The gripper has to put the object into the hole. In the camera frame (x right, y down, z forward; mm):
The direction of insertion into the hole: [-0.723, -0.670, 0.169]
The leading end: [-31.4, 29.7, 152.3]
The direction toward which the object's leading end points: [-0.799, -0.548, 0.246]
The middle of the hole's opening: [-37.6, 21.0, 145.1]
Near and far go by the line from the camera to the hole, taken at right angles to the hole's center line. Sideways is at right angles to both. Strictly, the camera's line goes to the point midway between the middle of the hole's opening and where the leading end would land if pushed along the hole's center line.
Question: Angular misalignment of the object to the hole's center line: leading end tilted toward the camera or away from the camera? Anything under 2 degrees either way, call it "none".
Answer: Away

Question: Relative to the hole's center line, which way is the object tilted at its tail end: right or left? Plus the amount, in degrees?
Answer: 6.5 degrees right

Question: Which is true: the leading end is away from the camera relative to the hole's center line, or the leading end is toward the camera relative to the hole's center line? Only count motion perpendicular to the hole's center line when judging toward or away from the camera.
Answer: Away
